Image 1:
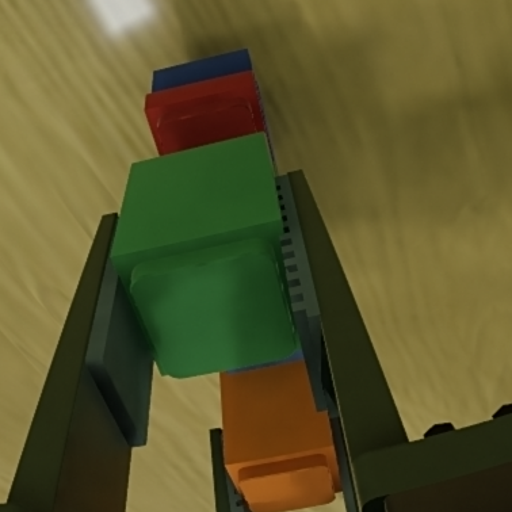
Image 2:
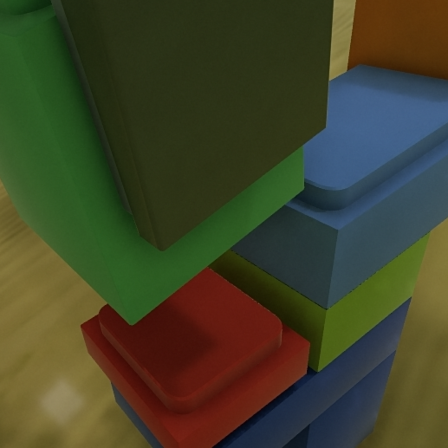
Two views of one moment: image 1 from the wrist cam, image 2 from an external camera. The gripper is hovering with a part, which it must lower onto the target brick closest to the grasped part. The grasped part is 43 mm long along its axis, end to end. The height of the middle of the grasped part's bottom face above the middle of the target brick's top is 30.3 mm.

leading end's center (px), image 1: (214, 205)
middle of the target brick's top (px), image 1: (212, 153)
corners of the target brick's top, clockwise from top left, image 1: (153, 123), (249, 102), (267, 181), (178, 199)
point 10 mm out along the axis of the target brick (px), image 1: (213, 173)
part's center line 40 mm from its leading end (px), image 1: (215, 310)
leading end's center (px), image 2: (146, 205)
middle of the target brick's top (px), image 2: (184, 317)
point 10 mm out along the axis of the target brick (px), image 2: (180, 281)
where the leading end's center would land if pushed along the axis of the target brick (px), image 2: (163, 328)
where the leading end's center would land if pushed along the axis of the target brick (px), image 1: (210, 139)

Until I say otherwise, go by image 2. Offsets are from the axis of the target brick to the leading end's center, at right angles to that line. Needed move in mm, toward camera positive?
-2 mm

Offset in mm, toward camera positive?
2 mm

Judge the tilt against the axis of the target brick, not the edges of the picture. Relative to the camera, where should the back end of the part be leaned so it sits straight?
Away from the camera

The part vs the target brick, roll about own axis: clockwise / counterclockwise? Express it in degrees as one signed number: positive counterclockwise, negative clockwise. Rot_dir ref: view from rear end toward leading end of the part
1

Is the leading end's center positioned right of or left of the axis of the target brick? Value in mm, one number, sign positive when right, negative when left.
-4

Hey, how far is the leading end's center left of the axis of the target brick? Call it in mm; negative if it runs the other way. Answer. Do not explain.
4

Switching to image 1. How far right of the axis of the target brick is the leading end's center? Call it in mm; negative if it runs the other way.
0

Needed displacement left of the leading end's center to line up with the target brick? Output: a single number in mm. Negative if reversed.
0
